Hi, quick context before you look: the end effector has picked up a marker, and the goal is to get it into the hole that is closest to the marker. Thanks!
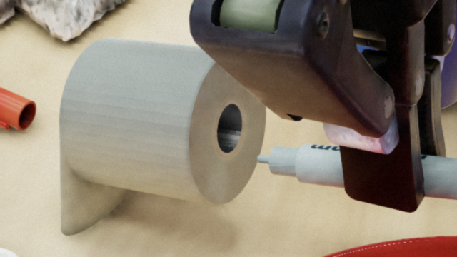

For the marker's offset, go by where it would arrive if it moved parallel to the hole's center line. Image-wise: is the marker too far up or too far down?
Too far down
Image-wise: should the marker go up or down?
Up
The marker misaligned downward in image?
Yes
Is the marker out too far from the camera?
No
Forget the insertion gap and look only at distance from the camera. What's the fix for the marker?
Move it away from the camera.
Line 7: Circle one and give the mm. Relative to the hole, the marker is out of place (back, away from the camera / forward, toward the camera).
Forward, toward the camera, 3.7 mm
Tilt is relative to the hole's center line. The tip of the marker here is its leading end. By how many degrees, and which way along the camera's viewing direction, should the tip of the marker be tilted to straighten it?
4° toward the camera
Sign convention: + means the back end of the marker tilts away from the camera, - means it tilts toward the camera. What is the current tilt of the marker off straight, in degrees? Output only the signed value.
-4
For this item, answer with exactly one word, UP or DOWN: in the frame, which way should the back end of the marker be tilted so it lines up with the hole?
DOWN
